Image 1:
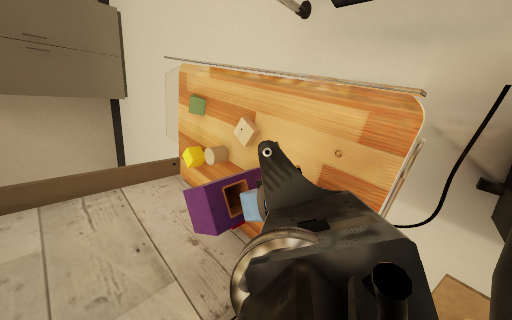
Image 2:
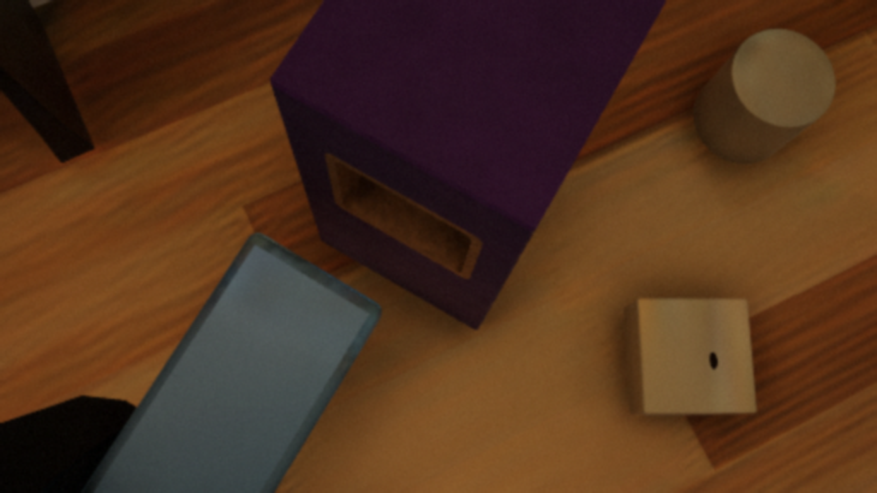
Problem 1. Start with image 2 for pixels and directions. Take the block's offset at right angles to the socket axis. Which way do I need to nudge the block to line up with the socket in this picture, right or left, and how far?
Right, 7.7 mm
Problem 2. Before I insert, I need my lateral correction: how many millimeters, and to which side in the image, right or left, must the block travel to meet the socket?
7.7 mm, right
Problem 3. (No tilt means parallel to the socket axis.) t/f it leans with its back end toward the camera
false
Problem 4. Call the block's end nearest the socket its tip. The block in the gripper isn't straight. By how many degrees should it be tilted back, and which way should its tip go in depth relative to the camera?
3.3°, tip away from the camera
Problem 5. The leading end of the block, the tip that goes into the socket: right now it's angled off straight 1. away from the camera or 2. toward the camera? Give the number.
2
